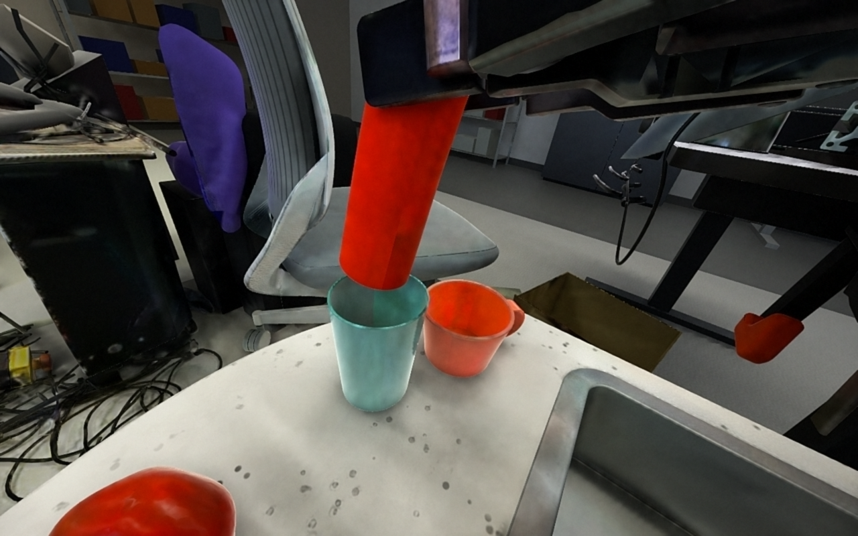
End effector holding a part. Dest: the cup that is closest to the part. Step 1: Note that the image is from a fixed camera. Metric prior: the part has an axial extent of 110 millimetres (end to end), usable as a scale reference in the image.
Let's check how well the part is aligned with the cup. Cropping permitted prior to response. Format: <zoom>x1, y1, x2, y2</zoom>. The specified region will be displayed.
<zoom>160, 40, 540, 420</zoom>
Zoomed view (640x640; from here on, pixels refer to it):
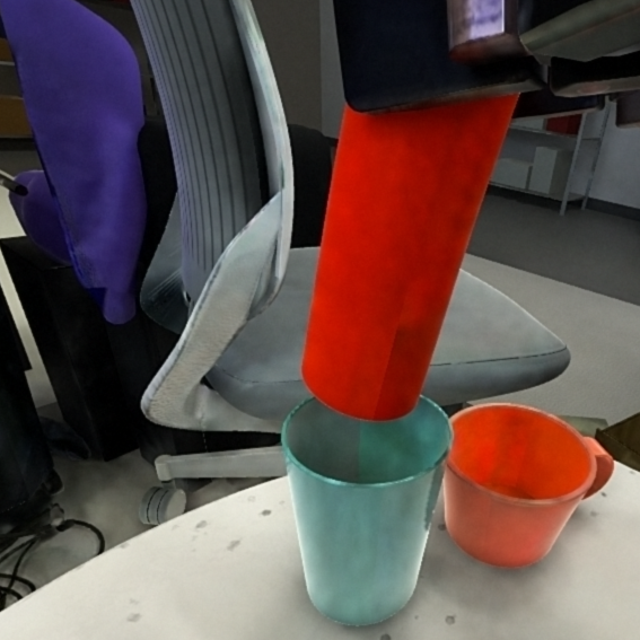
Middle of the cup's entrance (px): [370, 427]
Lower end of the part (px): [361, 383]
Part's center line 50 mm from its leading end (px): [419, 216]
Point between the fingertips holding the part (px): [405, 54]
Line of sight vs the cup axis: 53 degrees
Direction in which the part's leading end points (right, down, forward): [-0.37, 0.79, 0.50]
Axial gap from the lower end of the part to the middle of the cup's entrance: 9.9 mm
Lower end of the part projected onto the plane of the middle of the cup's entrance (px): [360, 412]

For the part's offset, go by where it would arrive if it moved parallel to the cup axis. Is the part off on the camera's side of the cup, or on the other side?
the other side

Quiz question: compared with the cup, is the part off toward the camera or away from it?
Away from it

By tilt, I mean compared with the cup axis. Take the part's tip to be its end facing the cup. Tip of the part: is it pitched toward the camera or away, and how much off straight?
Away, 3°

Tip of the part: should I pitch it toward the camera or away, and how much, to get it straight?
Toward, 3°

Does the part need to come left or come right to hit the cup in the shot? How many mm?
Right, 3.1 mm

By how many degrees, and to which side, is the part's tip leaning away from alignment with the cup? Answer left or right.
15 degrees, left
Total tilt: 15 degrees
